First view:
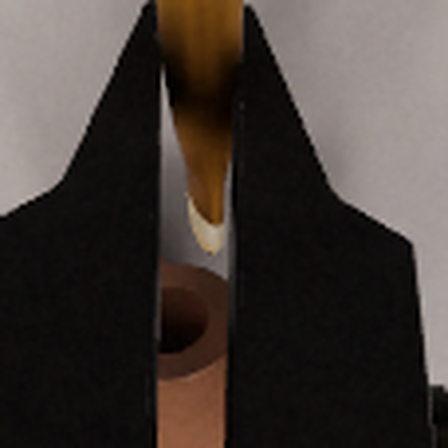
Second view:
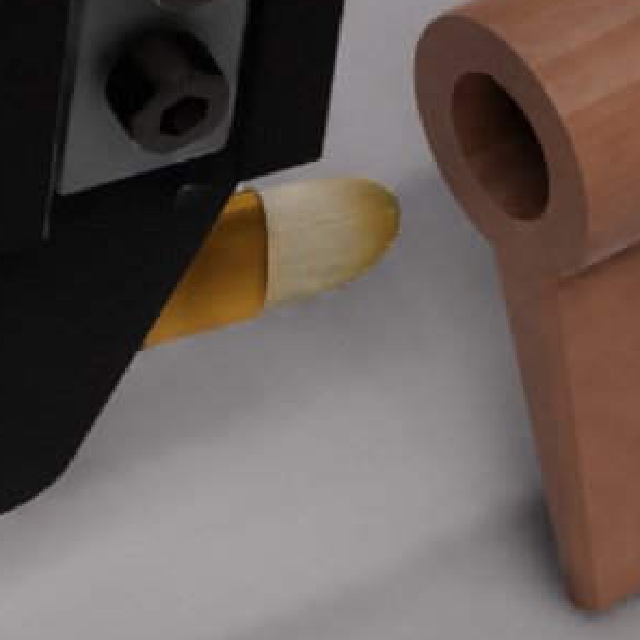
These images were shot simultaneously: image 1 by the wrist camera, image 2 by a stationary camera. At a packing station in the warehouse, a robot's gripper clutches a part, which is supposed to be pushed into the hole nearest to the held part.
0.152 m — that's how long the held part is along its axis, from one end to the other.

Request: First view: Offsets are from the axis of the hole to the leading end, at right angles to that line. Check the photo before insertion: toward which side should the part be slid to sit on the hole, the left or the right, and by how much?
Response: The left, 6 mm
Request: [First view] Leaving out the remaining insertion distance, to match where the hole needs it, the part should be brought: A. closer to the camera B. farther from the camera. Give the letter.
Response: A
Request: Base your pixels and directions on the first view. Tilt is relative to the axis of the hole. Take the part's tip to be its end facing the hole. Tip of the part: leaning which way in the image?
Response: Left
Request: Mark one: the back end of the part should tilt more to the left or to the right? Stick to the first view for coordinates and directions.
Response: left
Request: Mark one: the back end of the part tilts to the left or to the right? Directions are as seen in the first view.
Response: right
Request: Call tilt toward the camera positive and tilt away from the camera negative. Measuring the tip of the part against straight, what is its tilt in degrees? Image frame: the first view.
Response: -9.1°
